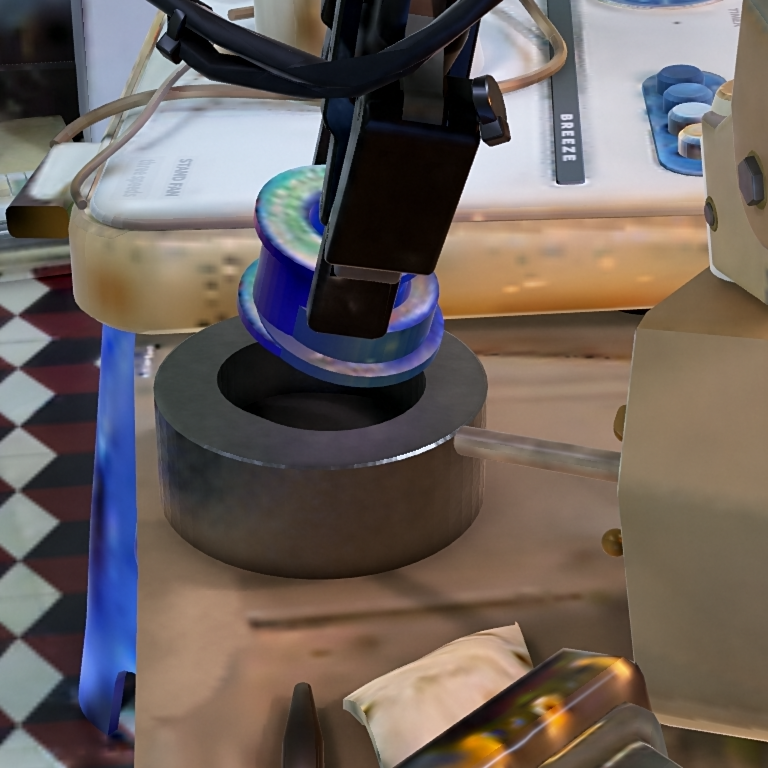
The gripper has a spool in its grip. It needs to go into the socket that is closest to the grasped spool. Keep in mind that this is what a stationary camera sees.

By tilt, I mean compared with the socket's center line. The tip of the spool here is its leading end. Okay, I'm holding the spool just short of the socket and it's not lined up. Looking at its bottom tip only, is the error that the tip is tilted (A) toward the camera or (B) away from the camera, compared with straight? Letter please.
B
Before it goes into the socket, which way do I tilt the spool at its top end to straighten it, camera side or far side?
Far side
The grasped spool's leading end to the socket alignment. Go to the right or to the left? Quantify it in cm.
0.5 cm left
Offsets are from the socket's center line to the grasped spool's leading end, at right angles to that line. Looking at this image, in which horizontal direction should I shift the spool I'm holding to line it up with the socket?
To the left.
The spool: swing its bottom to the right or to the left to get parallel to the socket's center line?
Right
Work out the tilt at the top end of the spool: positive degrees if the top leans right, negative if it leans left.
+12°
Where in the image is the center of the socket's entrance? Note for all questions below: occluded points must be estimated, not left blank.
(320, 379)
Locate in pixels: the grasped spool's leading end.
(338, 319)
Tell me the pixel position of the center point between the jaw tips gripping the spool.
(341, 266)
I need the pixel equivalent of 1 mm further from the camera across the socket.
1.7
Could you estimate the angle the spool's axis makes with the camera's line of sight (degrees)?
50
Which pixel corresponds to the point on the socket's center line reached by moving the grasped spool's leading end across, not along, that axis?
(320, 319)
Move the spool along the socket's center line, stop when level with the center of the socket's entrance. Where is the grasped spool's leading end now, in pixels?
(338, 378)
